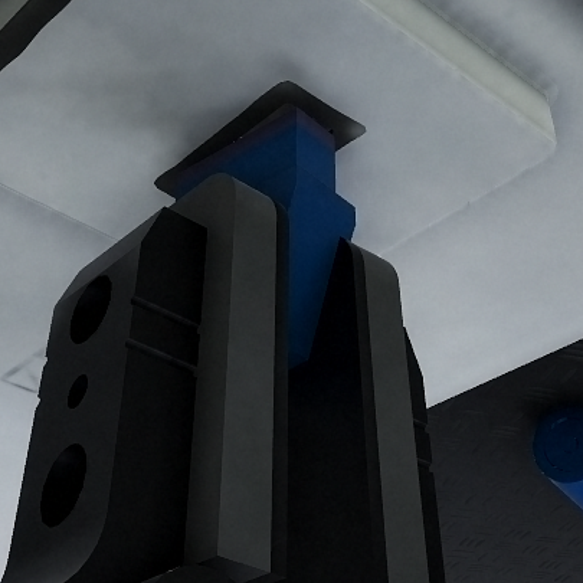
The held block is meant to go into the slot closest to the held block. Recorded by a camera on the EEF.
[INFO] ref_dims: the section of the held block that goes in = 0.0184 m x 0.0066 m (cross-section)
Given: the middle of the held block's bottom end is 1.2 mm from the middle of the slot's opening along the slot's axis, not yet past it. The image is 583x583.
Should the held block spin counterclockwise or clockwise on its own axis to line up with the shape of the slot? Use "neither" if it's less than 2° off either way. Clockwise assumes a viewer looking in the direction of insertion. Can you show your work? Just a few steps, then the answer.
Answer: Across its leading end, its midline runs from (197,186) to (316,121)
Matched to the slot, that would run from (203,191) to (309,117)
So it's rolled about 7° clockwise
Answer: Counterclockwise

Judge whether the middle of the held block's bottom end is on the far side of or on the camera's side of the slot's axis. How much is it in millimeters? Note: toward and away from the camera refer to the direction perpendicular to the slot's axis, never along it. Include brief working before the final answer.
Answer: Leading end at (254,155), slot at (254,158)
Gap along the axis ≈ 1.2 mm
Pushed straight in, it lands at (254,147)
Its miss has a component of 10.7 px towards the camera
Scale that way ≈ 5.62 px/mm
Offset = 10.7 / 5.62 = 1.9 mm
Answer: Camera's side, 1.9 mm
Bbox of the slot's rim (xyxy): [183, 105, 327, 205]
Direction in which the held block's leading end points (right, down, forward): [0.03, -0.77, 0.64]
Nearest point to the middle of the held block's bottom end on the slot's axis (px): (254,166)
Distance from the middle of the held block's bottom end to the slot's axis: 1.9 mm
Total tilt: 2°
